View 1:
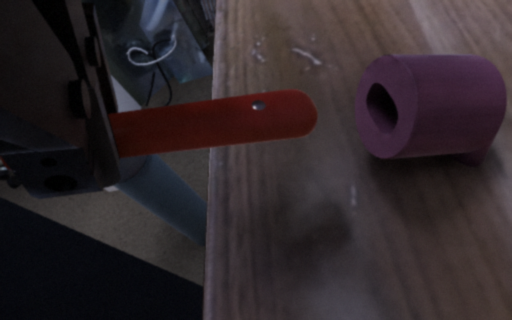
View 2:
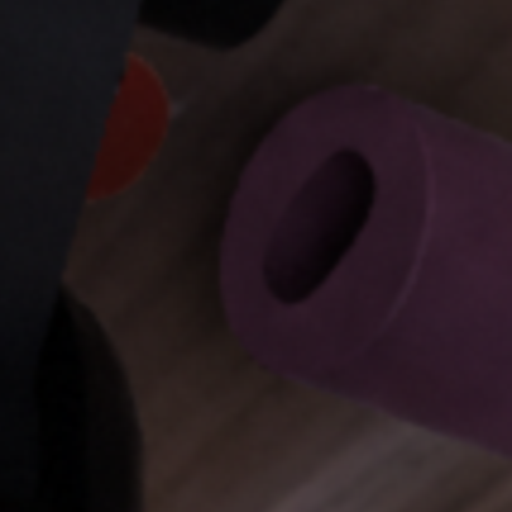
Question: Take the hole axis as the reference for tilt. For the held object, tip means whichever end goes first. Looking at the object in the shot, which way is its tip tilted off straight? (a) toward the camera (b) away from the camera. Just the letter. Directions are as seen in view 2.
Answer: a

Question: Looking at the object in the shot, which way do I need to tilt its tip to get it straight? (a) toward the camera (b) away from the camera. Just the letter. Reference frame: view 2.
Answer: b

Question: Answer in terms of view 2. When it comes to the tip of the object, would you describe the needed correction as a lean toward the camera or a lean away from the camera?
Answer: Away

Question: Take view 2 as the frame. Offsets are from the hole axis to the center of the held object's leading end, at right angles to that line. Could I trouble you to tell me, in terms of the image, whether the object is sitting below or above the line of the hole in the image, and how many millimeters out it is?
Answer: Above, 2 mm

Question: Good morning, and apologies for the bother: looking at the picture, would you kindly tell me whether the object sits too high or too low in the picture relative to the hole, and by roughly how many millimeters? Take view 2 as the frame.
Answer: Too high, by 2 mm

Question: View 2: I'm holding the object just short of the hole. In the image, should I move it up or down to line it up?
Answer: down
